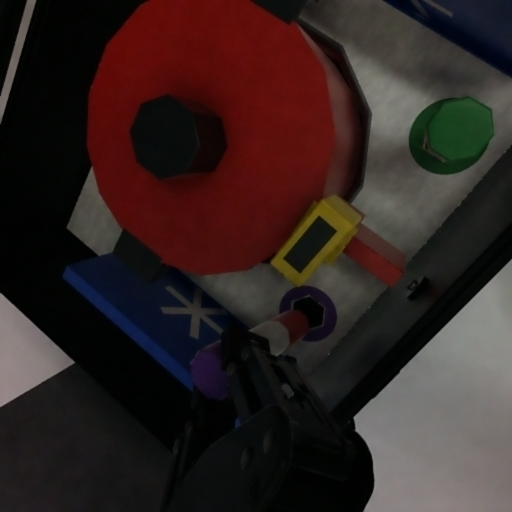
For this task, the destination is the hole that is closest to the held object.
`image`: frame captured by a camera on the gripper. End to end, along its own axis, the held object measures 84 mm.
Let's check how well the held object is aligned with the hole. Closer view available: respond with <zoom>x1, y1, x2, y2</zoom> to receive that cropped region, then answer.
<zoom>250, 260, 350, 360</zoom>
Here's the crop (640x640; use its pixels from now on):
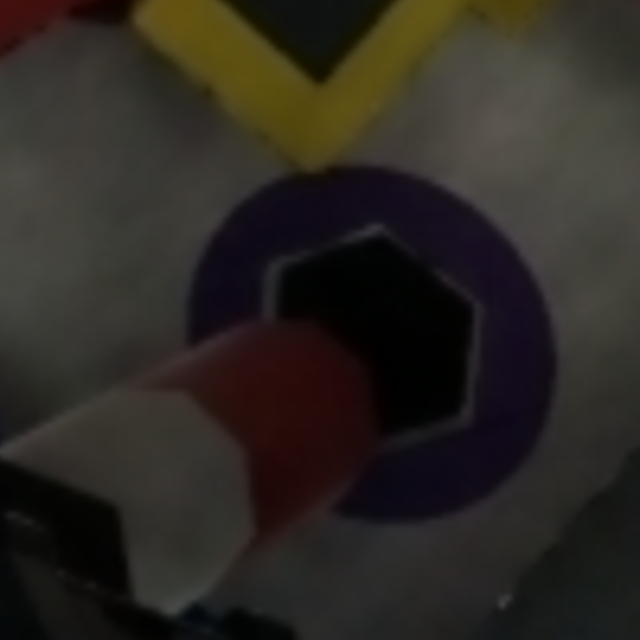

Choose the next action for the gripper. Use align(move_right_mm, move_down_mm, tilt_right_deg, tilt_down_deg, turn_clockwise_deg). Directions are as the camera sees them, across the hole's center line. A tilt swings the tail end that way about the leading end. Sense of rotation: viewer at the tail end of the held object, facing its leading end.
align(2.1, -3.1, 10, 5, 0)

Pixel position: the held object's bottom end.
[335, 385]

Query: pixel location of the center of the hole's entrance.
[366, 346]

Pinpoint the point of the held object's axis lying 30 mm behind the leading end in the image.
[171, 482]

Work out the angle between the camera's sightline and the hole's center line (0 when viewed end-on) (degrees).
26 degrees

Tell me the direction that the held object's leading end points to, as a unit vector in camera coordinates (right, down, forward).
[0.52, -0.11, 0.85]

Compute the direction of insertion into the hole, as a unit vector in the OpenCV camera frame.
[0.37, -0.22, 0.90]

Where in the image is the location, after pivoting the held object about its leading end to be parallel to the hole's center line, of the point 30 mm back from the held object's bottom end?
[231, 528]

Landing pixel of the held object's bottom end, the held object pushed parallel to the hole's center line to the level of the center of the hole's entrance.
[341, 376]
